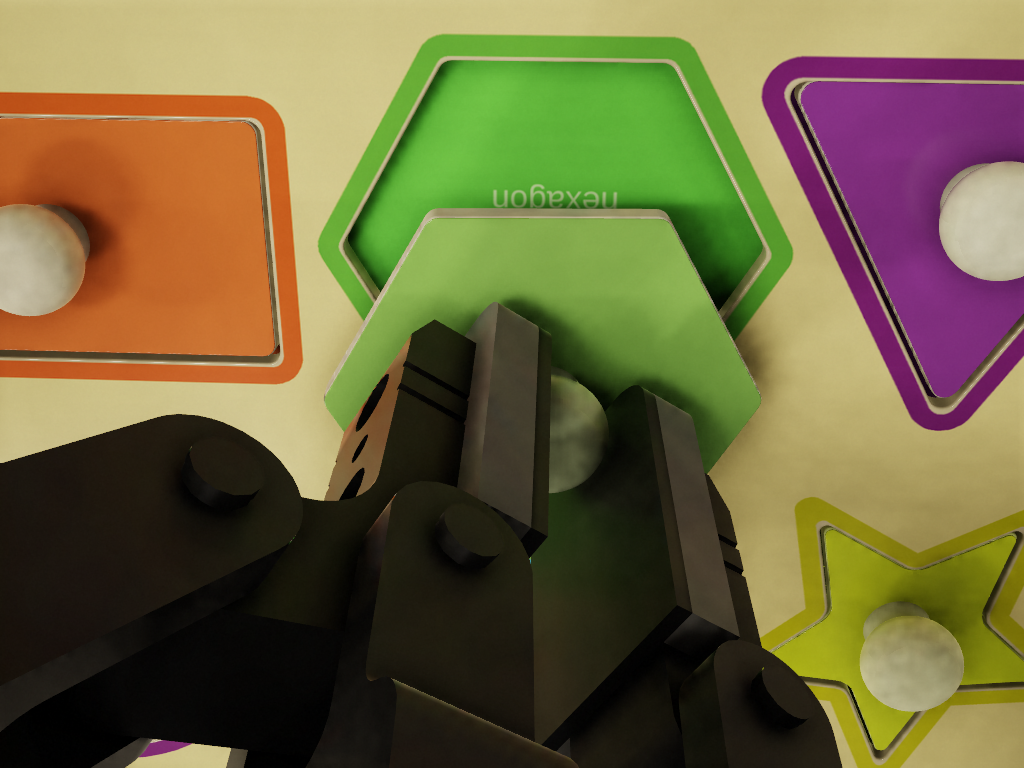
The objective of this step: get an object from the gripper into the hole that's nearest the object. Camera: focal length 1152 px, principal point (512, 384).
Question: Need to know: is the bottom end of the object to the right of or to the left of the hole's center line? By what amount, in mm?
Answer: Left, 0.4 mm
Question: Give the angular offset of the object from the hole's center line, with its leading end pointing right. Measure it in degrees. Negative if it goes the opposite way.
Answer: -4
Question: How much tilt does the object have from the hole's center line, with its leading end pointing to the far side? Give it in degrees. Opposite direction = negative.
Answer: -1
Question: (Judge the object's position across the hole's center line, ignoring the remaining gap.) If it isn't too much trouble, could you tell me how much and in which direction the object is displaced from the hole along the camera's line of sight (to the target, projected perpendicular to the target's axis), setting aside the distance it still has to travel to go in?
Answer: 12.9 mm away from the camera
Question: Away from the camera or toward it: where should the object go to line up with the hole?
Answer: Toward it
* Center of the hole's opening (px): (553, 250)
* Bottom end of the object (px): (542, 388)
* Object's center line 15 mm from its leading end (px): (549, 453)
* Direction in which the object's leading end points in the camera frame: [-0.03, -0.45, 0.89]
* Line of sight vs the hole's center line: 19 deg
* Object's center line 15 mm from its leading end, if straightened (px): (538, 450)
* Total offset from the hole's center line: 12.9 mm
